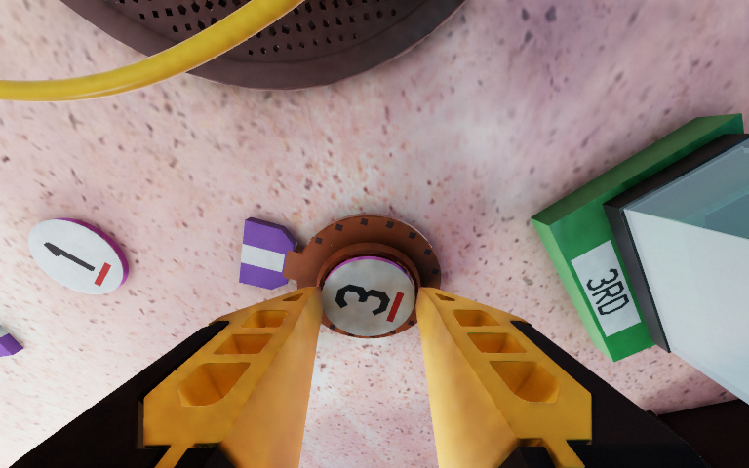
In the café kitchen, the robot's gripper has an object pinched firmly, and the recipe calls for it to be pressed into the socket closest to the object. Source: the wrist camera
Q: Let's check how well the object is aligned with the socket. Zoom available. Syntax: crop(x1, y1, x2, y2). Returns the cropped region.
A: crop(270, 170, 460, 360)
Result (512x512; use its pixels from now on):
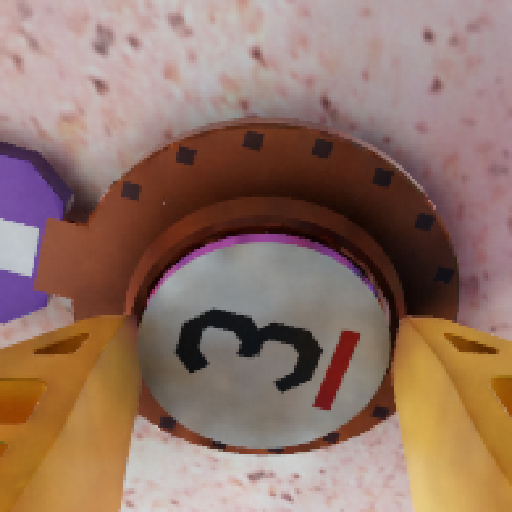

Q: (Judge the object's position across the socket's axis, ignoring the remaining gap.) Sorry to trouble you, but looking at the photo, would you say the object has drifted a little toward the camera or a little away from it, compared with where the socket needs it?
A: toward

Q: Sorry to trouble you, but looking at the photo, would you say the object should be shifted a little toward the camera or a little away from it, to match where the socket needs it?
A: away
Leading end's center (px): [264, 340]
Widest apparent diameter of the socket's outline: 245 px
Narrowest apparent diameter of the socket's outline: 202 px
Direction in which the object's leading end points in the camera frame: [-0.02, -0.37, 0.93]

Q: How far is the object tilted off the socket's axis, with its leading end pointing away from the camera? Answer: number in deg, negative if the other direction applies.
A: 0
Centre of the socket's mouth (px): [265, 336]
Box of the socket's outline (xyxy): [141, 227, 386, 430]
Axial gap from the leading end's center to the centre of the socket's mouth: 4.9 mm

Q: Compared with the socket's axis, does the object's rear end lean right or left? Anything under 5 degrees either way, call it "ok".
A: ok
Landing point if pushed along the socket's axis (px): [264, 322]
